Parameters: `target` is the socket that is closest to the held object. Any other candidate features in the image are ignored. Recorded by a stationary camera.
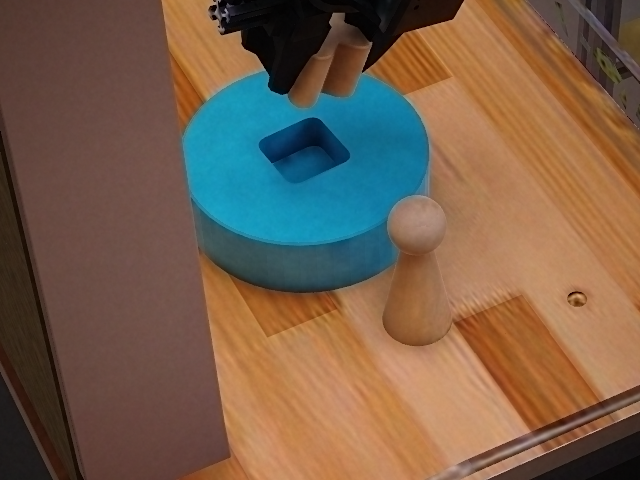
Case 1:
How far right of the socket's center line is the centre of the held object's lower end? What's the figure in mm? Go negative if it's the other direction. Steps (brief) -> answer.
Leading end at (307, 77), socket at (304, 150)
Gap along the axis ≈ 38.5 mm
Pushed straight in, it lands at (312, 153)
Its miss has a component of 8.3 px right
Scale that way ≈ 2.75 px/mm
Offset = 8.3 / 2.75 = 3.0 mm
Final answer: 3.0
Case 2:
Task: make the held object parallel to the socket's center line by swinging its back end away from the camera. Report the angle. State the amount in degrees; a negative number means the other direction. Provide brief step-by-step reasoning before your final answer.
Leading end at (307, 77)
10 mm back along its center line: (315, 57)
If it were straight, that would be at (306, 56)
The difference has a component of 0.3 px closer to the camera
At about 2.0 px/mm, that's 0.3 / 2.0 = 0.2 mm
Its back end leans asin(0.2 / 10) = 1° that way, so its leading end points farther from the camera
Final answer: 1
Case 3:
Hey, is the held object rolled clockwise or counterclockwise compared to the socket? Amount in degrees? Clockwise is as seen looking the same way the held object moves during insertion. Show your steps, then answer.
Across its leading end, its midline runs from (288, 51) to (328, 103)
Matched to the socket, that would run from (289, 51) to (327, 103)
So it's rolled about 2° counterclockwise
Final answer: 2 degrees counterclockwise
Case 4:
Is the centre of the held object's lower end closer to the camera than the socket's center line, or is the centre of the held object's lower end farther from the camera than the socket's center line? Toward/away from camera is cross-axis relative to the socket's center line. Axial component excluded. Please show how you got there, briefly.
Leading end at (307, 77), socket at (304, 150)
Gap along the axis ≈ 38.5 mm
Pushed straight in, it lands at (312, 153)
Its miss has a component of 4.1 px closer to the camera
Scale that way ≈ 1.98 px/mm
Offset = 4.1 / 1.98 = 2.1 mm
Final answer: closer
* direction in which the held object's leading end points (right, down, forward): [-0.25, 0.64, 0.73]
